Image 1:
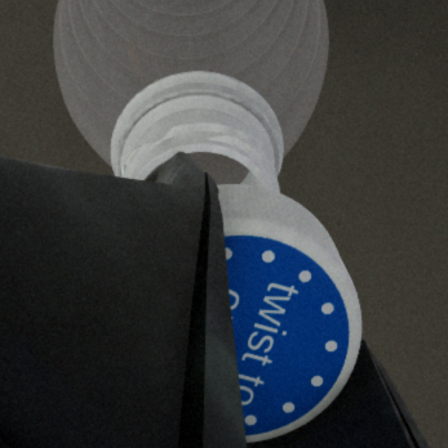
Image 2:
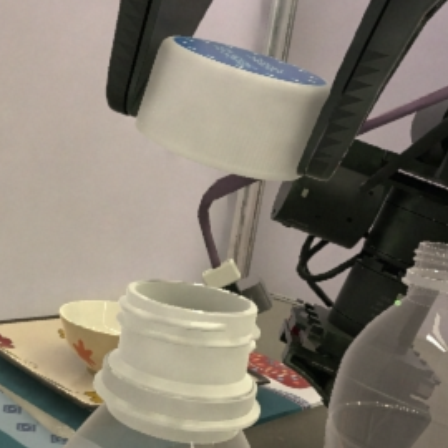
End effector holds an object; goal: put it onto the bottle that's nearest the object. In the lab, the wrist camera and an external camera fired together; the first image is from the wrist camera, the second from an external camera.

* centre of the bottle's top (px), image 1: (200, 211)
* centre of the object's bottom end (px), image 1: (231, 292)
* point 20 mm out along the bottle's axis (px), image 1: (205, 281)
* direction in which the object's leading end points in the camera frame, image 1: [0.00, -0.35, 0.94]
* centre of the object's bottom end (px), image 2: (217, 146)
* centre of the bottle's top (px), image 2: (191, 294)
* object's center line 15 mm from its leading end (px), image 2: (247, 62)
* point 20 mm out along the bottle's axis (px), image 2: (208, 191)
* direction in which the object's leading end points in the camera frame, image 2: [-0.23, 0.87, 0.43]
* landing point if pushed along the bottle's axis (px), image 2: (192, 301)
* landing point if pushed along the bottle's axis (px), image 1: (218, 186)
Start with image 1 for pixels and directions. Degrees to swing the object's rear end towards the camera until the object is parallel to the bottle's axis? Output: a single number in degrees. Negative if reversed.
-16
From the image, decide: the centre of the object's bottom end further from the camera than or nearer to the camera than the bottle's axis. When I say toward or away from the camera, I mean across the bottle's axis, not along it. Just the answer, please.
nearer
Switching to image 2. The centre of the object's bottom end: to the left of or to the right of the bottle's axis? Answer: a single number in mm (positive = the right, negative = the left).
0
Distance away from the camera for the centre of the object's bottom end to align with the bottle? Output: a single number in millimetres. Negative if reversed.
6
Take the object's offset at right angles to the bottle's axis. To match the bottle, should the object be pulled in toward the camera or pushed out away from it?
Pushed out
